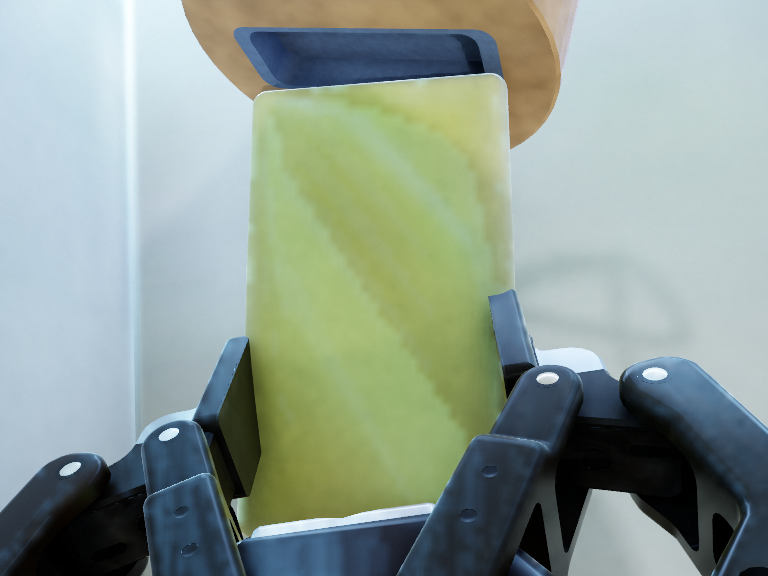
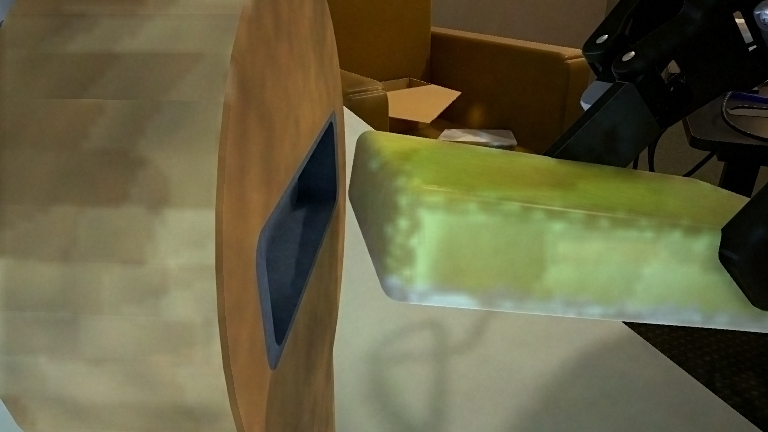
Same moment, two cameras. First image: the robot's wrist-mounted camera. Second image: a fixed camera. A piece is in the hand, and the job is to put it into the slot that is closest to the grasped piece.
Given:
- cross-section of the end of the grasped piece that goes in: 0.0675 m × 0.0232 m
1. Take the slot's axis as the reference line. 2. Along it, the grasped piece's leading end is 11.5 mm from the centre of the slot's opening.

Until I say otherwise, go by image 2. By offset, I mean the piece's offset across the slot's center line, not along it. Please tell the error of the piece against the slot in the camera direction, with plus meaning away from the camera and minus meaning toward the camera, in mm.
+7 mm
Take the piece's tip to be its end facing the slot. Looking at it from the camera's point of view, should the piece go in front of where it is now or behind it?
front
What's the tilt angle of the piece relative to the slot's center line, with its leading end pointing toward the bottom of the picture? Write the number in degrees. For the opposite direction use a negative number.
-5
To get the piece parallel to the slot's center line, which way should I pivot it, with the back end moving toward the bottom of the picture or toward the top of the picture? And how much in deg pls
Up, 5 deg
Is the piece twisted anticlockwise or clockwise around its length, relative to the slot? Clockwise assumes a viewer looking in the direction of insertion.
Clockwise
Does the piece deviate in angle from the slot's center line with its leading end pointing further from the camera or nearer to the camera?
Nearer
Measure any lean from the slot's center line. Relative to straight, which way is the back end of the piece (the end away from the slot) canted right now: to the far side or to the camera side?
Far side
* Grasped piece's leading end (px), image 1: (381, 96)
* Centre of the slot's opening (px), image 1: (365, 62)
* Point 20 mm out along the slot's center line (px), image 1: (346, 121)
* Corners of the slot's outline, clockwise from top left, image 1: (244, 31), (475, 34), (490, 94), (279, 84)
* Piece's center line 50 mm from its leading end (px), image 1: (381, 275)
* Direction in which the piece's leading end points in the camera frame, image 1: [0.00, -0.98, 0.20]
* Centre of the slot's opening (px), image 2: (310, 212)
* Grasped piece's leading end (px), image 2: (365, 197)
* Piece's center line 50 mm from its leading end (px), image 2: (558, 220)
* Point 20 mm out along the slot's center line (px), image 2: (400, 214)
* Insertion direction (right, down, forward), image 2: [-1.00, -0.03, 0.08]
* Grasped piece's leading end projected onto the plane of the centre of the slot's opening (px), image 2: (317, 196)
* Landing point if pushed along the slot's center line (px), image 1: (392, 62)
